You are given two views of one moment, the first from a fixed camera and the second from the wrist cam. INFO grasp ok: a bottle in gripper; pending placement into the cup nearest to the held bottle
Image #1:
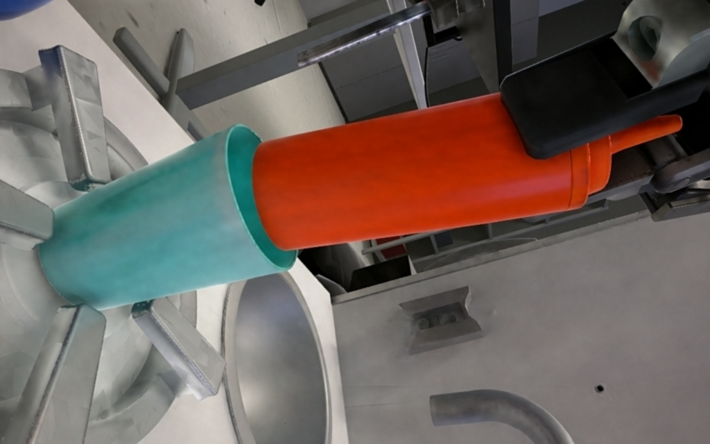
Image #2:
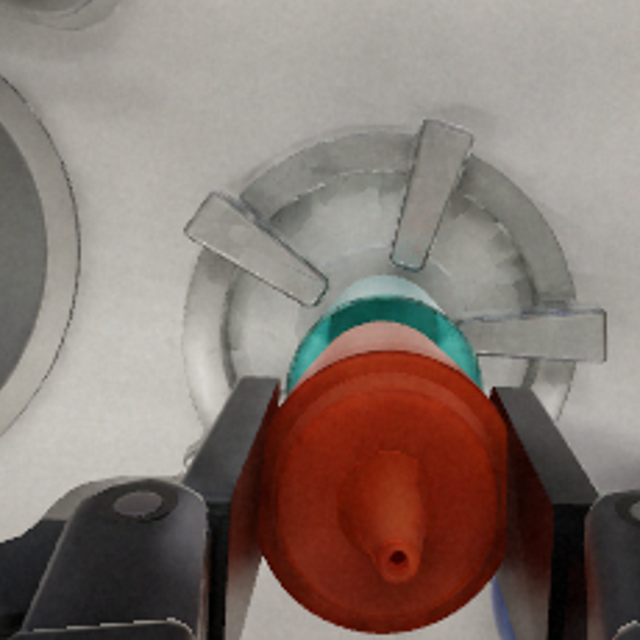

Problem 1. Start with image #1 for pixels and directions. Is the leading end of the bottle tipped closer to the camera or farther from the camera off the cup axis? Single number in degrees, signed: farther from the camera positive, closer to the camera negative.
5
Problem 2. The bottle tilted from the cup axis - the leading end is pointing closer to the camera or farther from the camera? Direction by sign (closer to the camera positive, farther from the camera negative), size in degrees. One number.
-5
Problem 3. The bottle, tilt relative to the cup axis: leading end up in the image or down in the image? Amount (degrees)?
up, 7°
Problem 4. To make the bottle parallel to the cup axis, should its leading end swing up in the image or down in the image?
down
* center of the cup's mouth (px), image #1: (266, 197)
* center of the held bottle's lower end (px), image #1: (277, 196)
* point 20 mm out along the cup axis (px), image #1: (325, 177)
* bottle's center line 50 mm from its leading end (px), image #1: (437, 167)
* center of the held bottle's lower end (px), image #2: (382, 396)
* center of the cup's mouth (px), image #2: (385, 393)
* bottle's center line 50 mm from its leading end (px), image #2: (383, 437)
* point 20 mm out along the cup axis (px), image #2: (385, 421)
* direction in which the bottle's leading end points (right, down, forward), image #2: [-0.05, 0.18, 0.98]
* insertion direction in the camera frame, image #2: [-0.05, 0.03, 1.00]
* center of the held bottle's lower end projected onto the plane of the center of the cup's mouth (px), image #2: (382, 392)
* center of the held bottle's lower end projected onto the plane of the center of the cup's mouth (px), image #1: (267, 199)
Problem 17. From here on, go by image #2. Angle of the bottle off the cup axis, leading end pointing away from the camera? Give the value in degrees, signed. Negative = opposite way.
9
